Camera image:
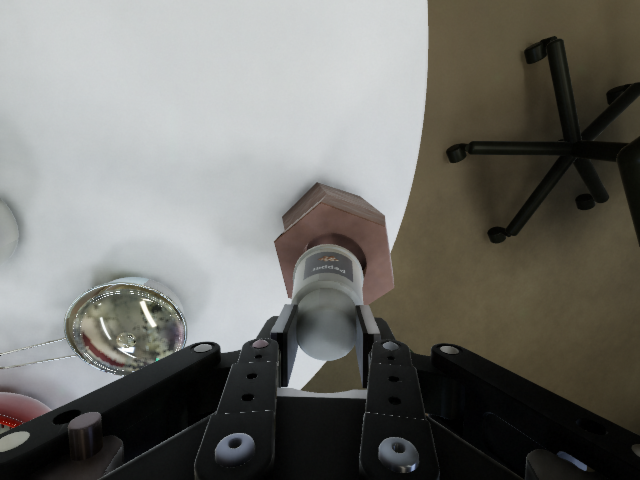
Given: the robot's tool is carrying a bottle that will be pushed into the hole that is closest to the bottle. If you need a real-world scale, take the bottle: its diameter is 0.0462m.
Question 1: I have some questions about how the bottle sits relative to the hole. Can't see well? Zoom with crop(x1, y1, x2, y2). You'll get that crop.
crop(200, 210, 400, 410)
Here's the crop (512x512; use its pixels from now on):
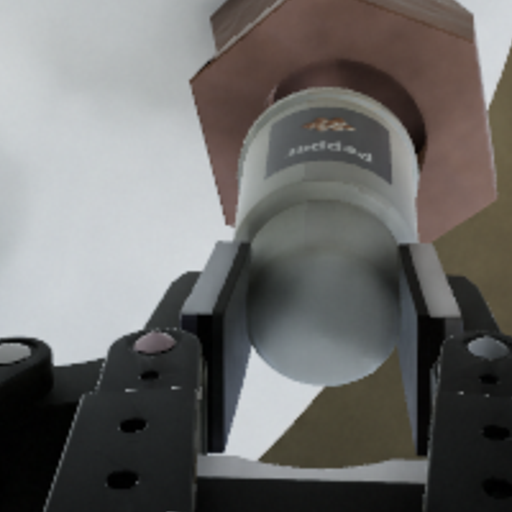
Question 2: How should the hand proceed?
Tilt the bottle's rear end 7 deg left and 6 deg away from the camera, pivoting on its leading end. Then guide it straight in.
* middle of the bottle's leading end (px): (327, 171)
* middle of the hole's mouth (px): (341, 140)
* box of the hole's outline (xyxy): [258, 59, 426, 215]
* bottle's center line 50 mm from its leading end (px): (324, 264)
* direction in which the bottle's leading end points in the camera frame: [0.04, -0.26, 0.96]
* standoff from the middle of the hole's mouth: 21.9 mm
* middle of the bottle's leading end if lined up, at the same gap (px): (329, 173)
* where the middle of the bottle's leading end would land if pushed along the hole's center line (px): (339, 138)
